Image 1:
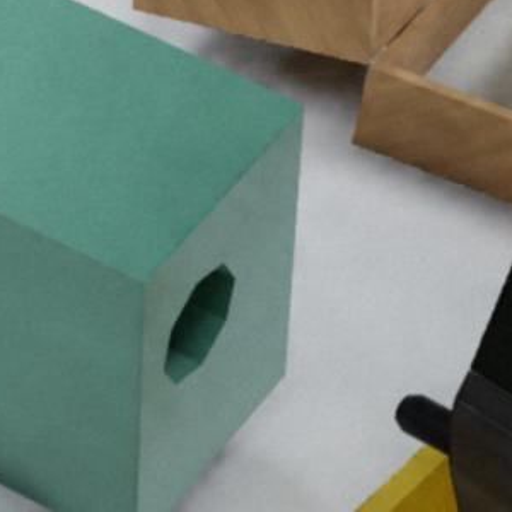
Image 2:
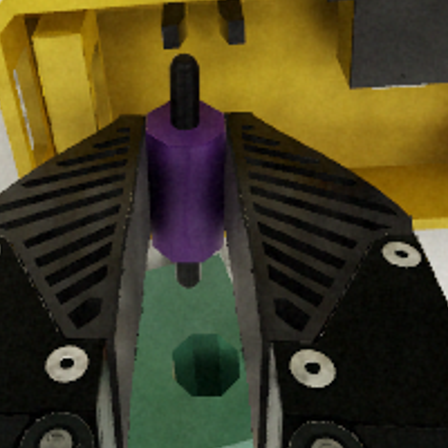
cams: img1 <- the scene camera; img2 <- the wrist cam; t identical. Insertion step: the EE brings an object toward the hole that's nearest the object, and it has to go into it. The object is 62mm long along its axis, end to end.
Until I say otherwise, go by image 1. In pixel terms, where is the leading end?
(401, 407)
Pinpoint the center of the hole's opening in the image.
(199, 324)
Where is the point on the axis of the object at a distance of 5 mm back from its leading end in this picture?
(431, 423)
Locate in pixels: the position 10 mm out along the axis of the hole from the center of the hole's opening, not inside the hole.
(259, 352)
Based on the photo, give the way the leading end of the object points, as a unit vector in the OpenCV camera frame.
[-0.83, -0.42, 0.36]
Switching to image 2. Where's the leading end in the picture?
(188, 282)
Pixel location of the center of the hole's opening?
(205, 363)
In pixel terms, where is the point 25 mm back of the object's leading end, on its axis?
(186, 203)
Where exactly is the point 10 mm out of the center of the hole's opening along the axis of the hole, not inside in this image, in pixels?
(203, 339)
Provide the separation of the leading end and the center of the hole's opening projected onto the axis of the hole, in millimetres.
32 mm
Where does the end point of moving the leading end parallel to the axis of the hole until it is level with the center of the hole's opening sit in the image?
(196, 365)
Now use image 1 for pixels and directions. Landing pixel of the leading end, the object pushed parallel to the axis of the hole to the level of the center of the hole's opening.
(208, 314)
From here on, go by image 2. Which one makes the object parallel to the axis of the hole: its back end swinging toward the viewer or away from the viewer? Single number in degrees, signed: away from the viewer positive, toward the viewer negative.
-1
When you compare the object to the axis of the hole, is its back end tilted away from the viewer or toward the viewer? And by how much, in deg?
away, 1 degree
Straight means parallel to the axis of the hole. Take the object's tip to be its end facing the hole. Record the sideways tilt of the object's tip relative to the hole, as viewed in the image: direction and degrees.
Left, 3°
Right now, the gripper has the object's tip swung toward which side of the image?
Left
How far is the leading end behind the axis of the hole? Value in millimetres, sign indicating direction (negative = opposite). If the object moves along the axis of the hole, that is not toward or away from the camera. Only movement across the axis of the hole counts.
0
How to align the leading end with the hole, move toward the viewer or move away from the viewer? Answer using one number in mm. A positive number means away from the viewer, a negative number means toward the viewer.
0
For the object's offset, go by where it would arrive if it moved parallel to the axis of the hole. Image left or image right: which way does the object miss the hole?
Image left
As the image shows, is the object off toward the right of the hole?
No
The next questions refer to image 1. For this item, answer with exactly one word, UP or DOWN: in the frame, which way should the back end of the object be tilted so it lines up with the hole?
UP
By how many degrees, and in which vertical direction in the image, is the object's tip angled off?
2° up
